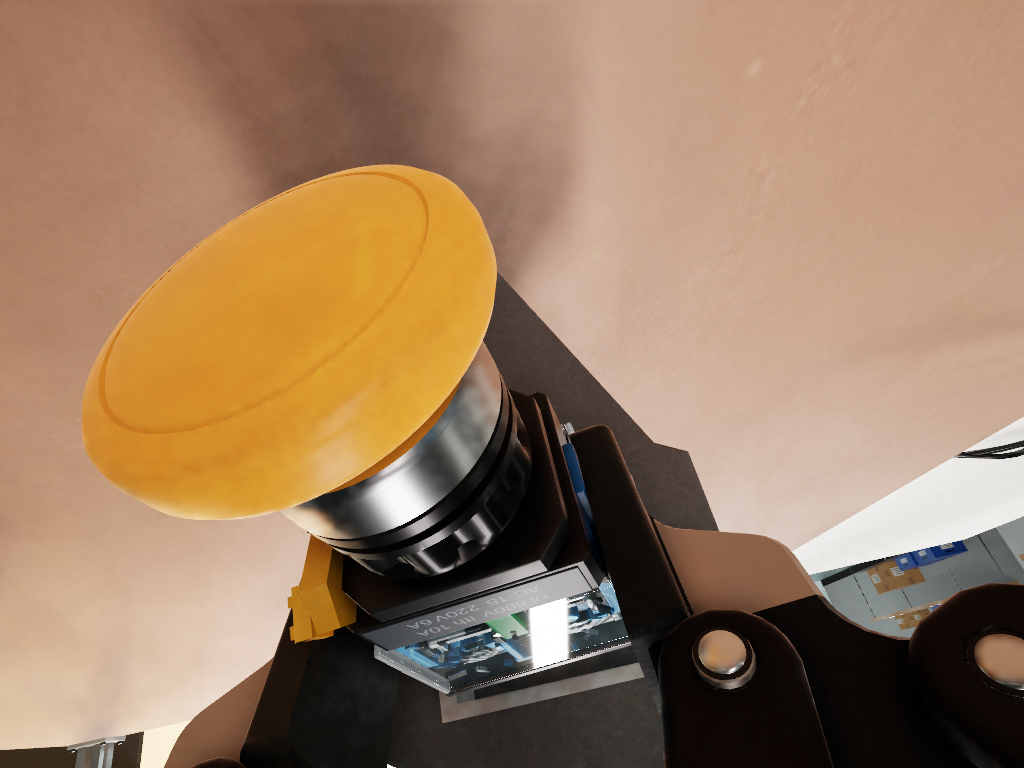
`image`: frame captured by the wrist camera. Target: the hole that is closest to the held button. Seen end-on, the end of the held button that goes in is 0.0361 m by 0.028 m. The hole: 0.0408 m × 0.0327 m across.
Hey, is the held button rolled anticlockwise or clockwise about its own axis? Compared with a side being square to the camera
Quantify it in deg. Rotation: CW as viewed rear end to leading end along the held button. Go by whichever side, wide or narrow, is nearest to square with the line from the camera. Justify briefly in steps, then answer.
Across its leading end, its midline runs from (443, 616) to (625, 561)
Square to the camera, that would run from (459, 662) to (600, 522)
So it's rolled about 29° clockwise
=> 29° clockwise

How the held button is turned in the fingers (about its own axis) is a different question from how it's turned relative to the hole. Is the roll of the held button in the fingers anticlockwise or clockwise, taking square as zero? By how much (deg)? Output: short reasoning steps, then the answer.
Across its leading end, its midline runs from (443, 616) to (625, 561)
Square in the fingers, that would run from (444, 618) to (624, 559)
So it's rolled about 1° clockwise
=> 1° clockwise

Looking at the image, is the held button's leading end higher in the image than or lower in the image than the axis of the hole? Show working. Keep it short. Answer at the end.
Leading end at (532, 589), hole at (545, 588)
Gap along the axis ≈ 7.6 mm
Pushed straight in, it lands at (535, 596)
Its miss has a component of 8.2 px toward the bottom of the picture
Scale that way ≈ 5.31 px/mm
Offset = 8.2 / 5.31 = 1.5 mm
=> lower

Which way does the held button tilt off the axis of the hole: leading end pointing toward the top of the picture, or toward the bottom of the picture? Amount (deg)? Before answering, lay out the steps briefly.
Leading end at (532, 589)
50 mm back along its center line: (408, 447)
If it were straight, that would be at (500, 509)
The difference has a component of 72.2 px toward the top of the picture
At about 8.29 px/mm, that's 72.2 / 8.29 = 8.7 mm
Its rear end leans asin(8.7 / 50) = 10° that way, so its leading end points toward the bottom of the picture
=> 10° down

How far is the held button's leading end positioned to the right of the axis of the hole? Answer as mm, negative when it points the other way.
-2.1

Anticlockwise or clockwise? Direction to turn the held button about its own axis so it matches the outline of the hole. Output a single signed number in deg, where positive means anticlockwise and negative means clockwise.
-1
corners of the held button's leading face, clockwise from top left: (438, 549), (604, 495), (650, 640), (449, 697)
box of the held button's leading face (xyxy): [438, 495, 650, 697]
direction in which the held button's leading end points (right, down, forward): [0.33, 0.61, 0.72]
